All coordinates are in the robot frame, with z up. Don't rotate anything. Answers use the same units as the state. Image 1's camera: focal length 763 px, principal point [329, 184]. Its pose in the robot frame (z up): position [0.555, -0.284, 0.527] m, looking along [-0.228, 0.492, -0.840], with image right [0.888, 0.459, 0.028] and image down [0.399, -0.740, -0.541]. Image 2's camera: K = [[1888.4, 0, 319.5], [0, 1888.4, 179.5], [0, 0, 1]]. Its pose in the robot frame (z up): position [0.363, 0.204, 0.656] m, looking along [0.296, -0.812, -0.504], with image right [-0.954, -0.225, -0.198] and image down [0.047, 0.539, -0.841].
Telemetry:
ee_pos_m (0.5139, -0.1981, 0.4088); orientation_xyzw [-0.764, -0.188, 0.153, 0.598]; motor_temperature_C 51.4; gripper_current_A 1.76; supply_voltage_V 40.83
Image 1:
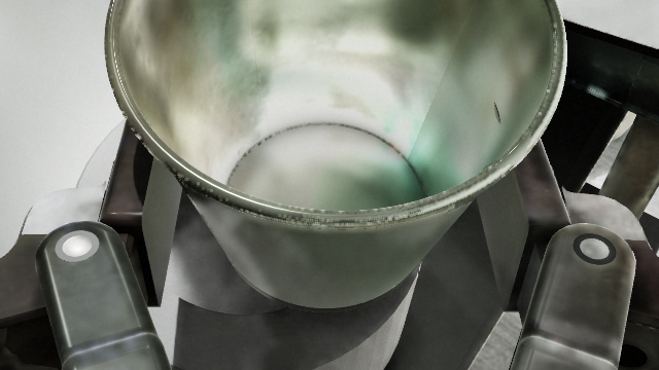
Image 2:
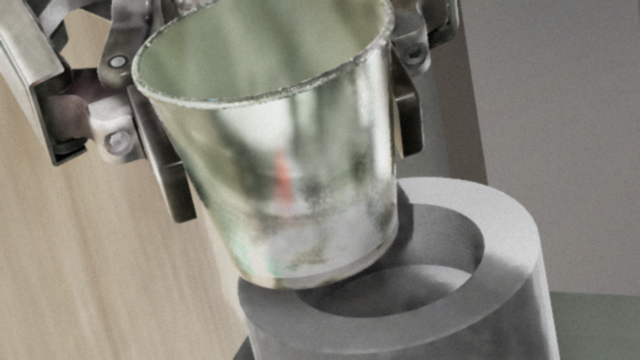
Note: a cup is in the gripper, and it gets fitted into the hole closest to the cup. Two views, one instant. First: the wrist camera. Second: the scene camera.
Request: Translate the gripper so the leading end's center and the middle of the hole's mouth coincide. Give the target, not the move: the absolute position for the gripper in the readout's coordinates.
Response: (0.4955, -0.2005, 0.4018)
